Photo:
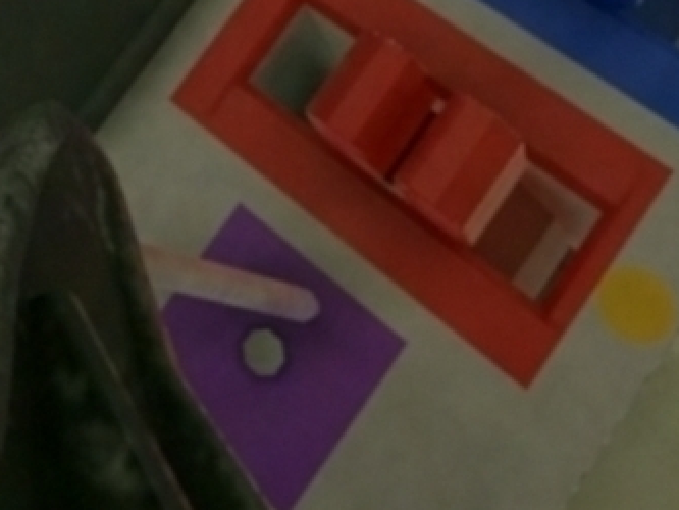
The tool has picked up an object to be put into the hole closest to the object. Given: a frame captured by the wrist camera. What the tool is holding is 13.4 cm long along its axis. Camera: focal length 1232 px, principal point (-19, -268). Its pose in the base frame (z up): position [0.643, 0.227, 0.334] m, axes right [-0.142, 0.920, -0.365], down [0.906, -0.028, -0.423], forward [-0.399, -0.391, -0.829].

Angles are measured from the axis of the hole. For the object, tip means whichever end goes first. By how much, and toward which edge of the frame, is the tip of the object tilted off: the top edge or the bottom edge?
4° toward the bottom edge
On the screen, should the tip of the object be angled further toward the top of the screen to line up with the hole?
Yes
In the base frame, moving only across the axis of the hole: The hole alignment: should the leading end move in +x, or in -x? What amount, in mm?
8 mm +x
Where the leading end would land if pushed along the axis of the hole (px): (314, 308)
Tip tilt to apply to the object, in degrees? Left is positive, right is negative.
+16°
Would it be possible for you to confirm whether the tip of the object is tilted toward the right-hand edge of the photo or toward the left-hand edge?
It is tilted toward the right-hand edge.
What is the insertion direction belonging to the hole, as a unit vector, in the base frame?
[0.00, 0.00, -1.00]
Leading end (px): (311, 307)
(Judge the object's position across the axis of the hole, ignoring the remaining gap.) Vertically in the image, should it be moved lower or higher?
Lower
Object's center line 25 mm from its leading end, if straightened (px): (288, 301)
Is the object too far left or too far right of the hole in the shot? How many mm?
Right, 10 mm
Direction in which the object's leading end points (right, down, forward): [0.60, 0.43, 0.68]
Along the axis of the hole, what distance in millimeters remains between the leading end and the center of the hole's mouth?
Can't tell exactly when looking along the axis: probably 0 to 17 mm. A side view would help.
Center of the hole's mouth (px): (260, 352)
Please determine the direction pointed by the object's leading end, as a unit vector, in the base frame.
[0.03, 0.28, -0.96]
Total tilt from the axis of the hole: 16°
